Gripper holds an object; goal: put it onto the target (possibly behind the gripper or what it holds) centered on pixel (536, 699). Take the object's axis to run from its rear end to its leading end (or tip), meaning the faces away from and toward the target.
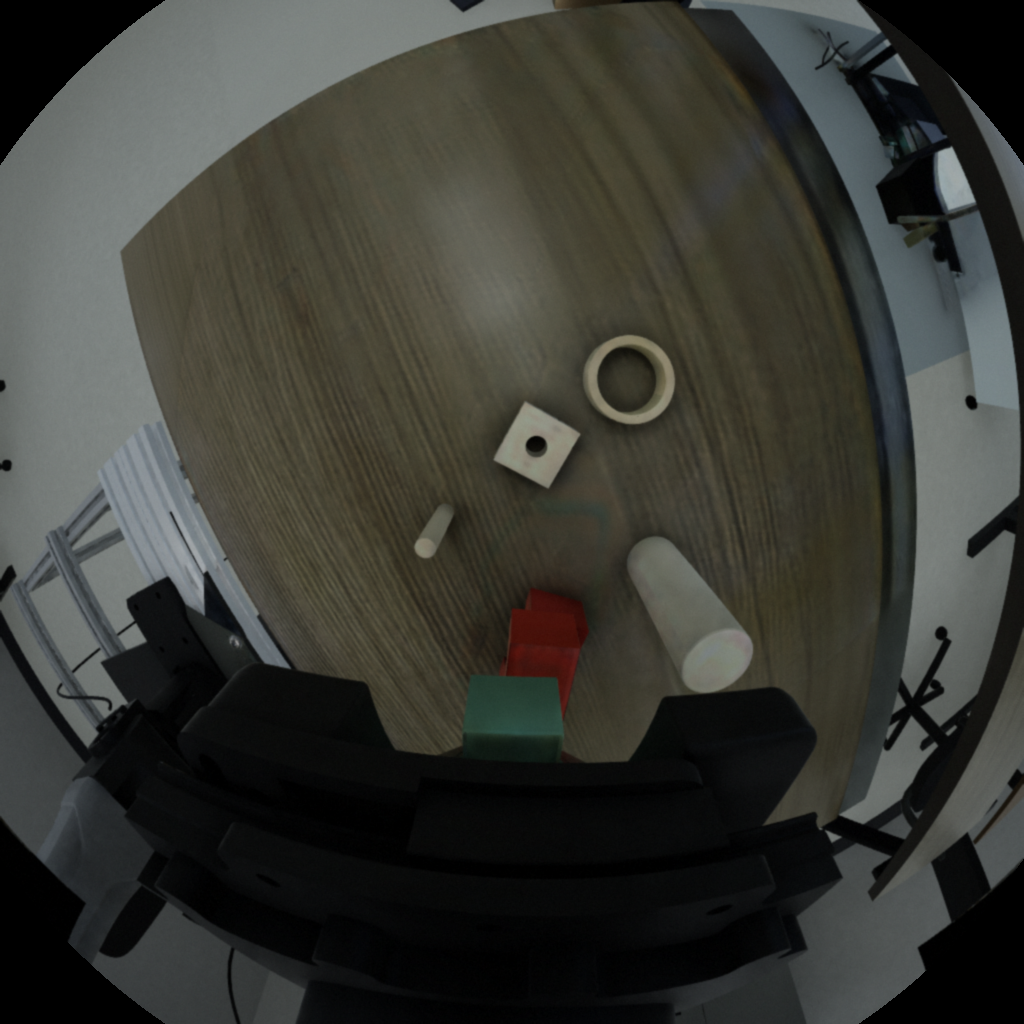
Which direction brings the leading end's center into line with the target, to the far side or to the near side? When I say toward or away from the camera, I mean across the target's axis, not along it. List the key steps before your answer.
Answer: Leading end at (511, 734), target at (536, 699)
Gap along the axis ≈ 29.8 mm
Pushed straight on, it lands at (512, 685)
Its miss has a component of 13.5 px to the near side
Scale that way ≈ 1.65 px/mm
Offset = 13.5 / 1.65 = 8.2 mm
Final answer: far side
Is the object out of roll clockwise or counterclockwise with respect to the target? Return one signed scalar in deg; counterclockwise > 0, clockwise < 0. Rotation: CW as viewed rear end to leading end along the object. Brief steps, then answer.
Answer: Across its leading end, its midline runs from (471, 733) to (550, 735)
Matched to the target, that would run from (472, 731) to (549, 737)
So it's rolled about 4° counterclockwise
Final answer: +4
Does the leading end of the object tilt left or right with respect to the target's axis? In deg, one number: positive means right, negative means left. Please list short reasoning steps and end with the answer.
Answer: Leading end at (511, 734)
10 mm back along its center line: (510, 754)
If it were straight, that would be at (510, 754)
The difference has a component of 0.3 px right
At about 2.77 px/mm, that's 0.3 / 2.77 = 0.1 mm
Its rear end leans asin(0.1 / 10) = 1° that way, so its leading end points left
Final answer: -1
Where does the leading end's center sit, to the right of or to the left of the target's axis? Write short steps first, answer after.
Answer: Leading end at (511, 734), target at (536, 699)
Gap along the axis ≈ 29.8 mm
Pushed straight on, it lands at (512, 685)
Its miss has a component of 23.4 px left
Scale that way ≈ 2.28 px/mm
Offset = 23.4 / 2.28 = 10.3 mm
Final answer: left
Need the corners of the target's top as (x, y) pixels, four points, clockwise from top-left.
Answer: (509, 642), (582, 648), (558, 744), (496, 739)
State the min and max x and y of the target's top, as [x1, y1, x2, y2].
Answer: [496, 642, 582, 744]
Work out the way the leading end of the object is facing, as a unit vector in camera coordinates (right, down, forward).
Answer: [0.01, -0.29, 0.96]
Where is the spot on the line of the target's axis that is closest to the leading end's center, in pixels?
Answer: (537, 748)
